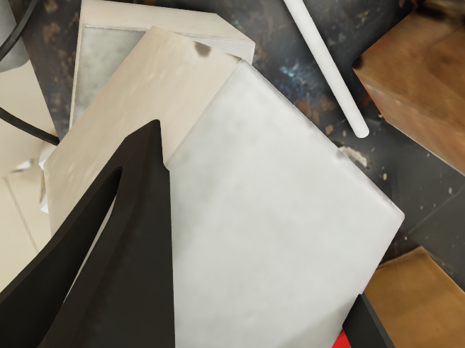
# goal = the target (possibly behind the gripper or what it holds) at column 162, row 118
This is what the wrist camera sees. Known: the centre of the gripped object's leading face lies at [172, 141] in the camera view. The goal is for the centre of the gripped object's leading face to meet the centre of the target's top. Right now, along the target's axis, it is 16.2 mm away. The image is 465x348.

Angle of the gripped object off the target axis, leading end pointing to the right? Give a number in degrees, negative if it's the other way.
-10
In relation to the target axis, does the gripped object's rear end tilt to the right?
yes
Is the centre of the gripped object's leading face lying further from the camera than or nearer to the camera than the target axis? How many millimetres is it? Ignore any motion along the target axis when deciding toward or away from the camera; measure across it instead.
3 mm further
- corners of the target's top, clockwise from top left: [81, 26], [257, 41], [229, 193], [63, 199]
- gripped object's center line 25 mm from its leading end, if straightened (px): [184, 174]
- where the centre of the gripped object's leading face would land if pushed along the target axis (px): [165, 124]
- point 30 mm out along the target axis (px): [175, 152]
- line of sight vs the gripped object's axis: 28°
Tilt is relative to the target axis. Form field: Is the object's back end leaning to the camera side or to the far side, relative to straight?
The back end leans 5° to the camera side.
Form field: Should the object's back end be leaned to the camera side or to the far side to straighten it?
The back end should be leaned 5° to the far side.
